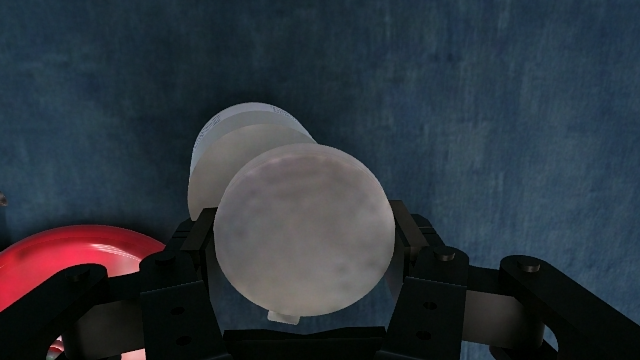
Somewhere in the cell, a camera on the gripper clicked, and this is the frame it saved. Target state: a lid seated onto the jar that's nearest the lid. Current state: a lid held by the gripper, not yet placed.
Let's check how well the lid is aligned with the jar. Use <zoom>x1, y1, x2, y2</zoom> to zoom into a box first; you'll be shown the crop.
<zoom>150, 30, 480, 360</zoom>
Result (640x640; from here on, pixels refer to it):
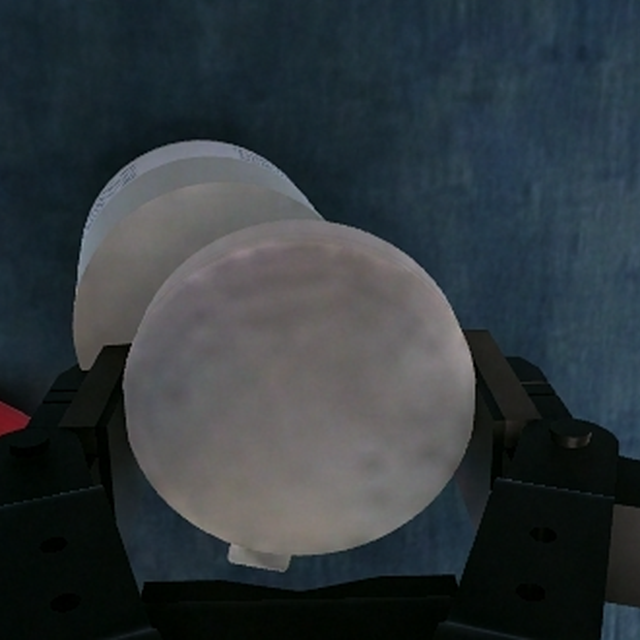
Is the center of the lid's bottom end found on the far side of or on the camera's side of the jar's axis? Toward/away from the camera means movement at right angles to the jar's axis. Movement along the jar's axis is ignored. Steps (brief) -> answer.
Leading end at (300, 378), jar at (223, 325)
Gap along the axis ≈ 13.1 mm
Pushed straight on, it lands at (285, 347)
Its miss has a component of 44.0 px away from the camera
Scale that way ≈ 5.49 px/mm
Offset = 44.0 / 5.49 = 8.0 mm
=> far side
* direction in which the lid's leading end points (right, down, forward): [-0.03, -0.35, 0.94]
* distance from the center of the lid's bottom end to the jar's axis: 11.6 mm
